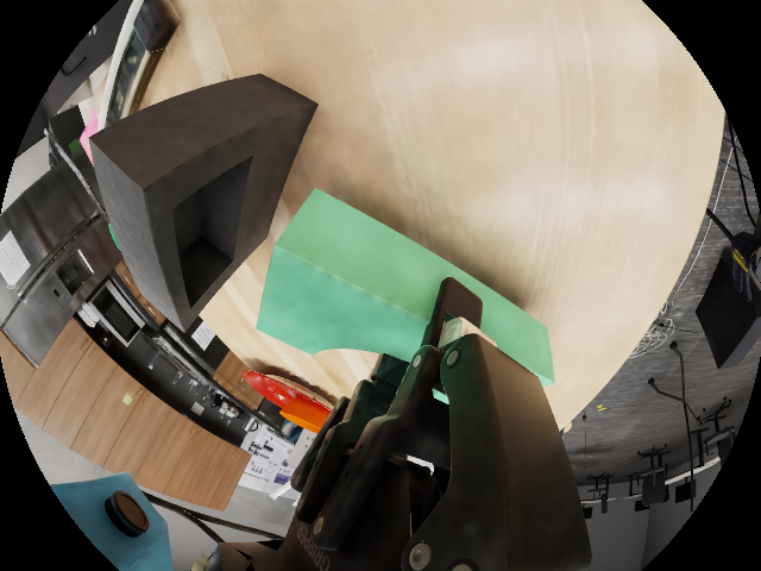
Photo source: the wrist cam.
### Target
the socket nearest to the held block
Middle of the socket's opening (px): [212, 243]
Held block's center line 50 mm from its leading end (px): [370, 312]
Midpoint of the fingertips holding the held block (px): [435, 308]
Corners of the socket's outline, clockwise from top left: [172, 209], [253, 155], [233, 260], [190, 309]
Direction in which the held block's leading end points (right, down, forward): [-0.86, -0.44, -0.26]
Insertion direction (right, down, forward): [-0.81, -0.56, -0.20]
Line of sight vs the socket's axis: 67°
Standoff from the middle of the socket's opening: 33 mm
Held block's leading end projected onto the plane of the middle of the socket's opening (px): [225, 229]
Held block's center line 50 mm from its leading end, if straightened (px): [364, 325]
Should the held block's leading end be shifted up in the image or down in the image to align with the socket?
Down
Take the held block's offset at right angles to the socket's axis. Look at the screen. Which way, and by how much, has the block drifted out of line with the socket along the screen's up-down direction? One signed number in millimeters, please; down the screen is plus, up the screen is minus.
-9 mm
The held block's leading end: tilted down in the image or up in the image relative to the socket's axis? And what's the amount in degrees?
Down, 8°
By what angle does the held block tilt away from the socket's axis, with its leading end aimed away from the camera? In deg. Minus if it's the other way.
-2
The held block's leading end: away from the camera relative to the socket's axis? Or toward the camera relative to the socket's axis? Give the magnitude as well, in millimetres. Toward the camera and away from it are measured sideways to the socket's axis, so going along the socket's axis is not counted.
Away, 5 mm
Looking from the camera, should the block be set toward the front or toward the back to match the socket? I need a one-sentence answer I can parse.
It should be set toward the front.
